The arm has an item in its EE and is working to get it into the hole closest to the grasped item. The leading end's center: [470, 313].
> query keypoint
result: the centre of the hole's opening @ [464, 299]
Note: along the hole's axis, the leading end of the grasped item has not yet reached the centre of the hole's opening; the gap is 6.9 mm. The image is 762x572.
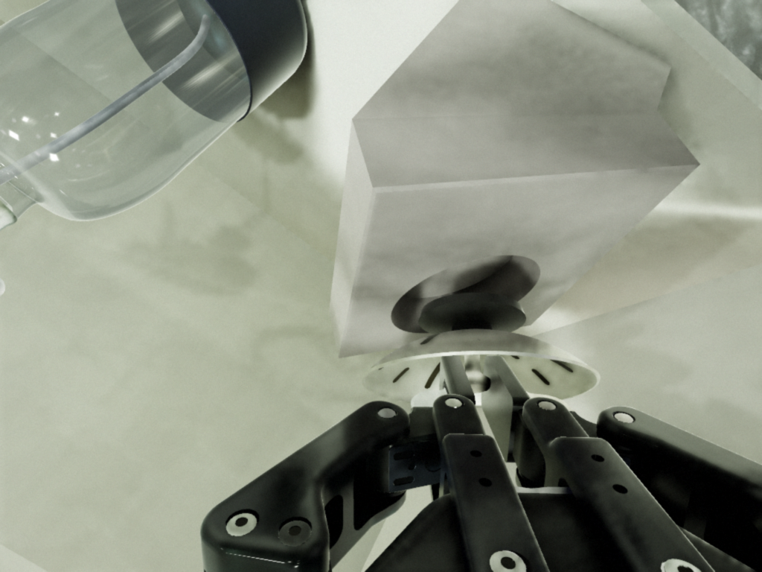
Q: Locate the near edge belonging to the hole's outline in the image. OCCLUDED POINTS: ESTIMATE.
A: [452, 266]
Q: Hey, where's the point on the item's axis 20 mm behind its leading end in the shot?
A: [473, 361]
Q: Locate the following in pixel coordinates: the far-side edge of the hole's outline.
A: [474, 323]
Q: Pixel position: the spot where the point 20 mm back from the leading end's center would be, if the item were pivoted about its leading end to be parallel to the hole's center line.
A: [488, 359]
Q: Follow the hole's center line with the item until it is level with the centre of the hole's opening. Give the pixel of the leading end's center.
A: [464, 298]
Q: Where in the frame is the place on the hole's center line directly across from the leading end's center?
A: [470, 314]
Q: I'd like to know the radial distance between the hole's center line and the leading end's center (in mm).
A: 1 mm
